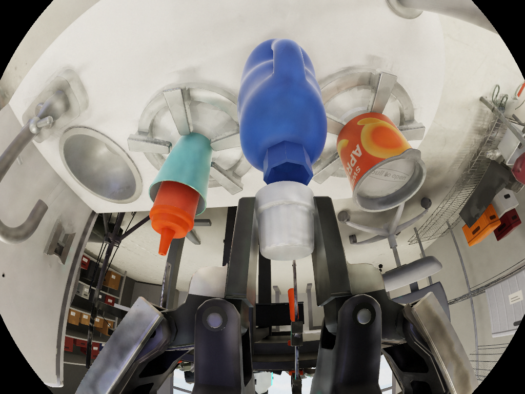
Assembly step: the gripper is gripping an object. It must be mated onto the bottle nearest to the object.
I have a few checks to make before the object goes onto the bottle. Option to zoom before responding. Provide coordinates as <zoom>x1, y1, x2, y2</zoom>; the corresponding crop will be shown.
<zoom>210, 130, 360, 280</zoom>
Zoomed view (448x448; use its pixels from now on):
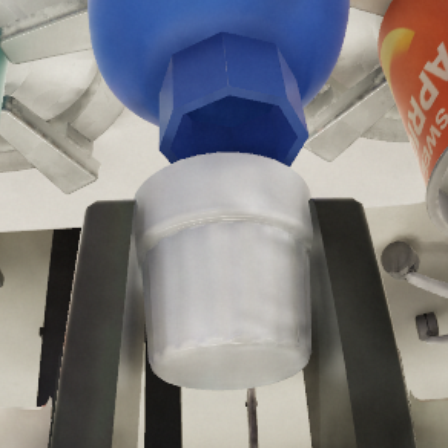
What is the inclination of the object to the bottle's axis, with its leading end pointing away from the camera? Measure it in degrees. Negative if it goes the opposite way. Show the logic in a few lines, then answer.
If it were straight, the object would be seen about 53° from end-on
It's seen about 56° from end-on
Its rear end leans 56 - 53 = 3° away from the camera, so its leading end points towards the camera
=> -3
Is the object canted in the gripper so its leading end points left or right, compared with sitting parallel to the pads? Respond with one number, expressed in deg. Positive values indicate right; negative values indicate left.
-1
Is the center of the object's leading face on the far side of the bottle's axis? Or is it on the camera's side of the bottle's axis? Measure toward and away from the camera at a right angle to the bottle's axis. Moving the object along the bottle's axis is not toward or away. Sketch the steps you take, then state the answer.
Leading end at (221, 206), bottle at (234, 143)
Gap along the axis ≈ 3.6 mm
Pushed straight on, it lands at (220, 186)
Its miss has a component of 41.4 px away from the camera
Scale that way ≈ 4.79 px/mm
Offset = 41.4 / 4.79 = 8.6 mm
=> far side
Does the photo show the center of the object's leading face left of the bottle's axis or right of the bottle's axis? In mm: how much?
2.5 mm left
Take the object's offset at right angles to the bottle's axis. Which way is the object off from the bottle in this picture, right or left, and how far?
Left, 2.5 mm
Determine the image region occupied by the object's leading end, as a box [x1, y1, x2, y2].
[131, 149, 310, 251]
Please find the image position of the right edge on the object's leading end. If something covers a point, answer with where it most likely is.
(310, 199)
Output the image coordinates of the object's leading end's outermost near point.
(215, 149)
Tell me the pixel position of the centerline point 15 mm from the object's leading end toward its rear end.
(227, 305)
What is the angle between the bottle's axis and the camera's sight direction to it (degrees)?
47
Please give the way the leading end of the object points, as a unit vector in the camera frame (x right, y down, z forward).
[0.01, -0.82, 0.57]
